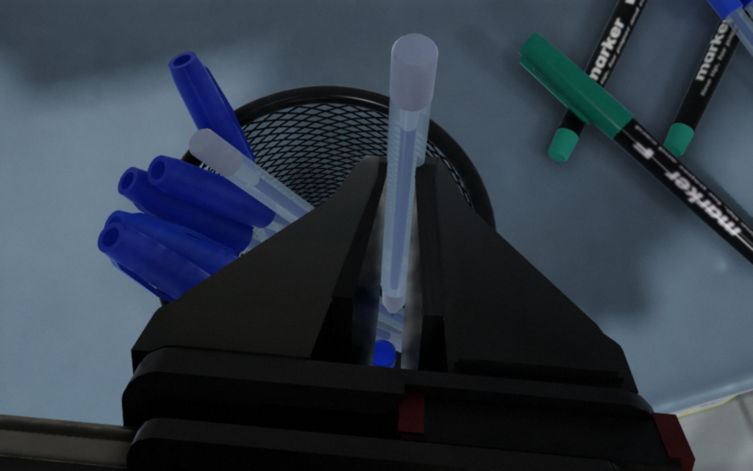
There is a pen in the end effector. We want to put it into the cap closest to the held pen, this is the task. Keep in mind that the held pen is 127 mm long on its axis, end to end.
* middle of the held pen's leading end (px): [392, 315]
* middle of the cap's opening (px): [381, 353]
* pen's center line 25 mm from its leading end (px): [395, 284]
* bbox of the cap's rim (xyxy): [370, 342, 393, 365]
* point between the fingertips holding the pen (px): [401, 215]
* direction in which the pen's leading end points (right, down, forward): [-0.01, 0.42, 0.91]
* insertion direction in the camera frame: [-0.03, 0.33, 0.94]
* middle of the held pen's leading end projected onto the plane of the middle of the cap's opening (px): [389, 331]
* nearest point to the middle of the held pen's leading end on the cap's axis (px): [384, 339]

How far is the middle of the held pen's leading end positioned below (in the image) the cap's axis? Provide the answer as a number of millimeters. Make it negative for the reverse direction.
-7.2

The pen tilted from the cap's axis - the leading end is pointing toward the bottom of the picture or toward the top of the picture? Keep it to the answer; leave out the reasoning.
down

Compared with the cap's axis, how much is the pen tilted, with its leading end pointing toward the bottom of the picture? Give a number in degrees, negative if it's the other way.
5

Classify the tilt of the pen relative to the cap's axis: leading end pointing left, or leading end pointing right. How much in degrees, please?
1° right
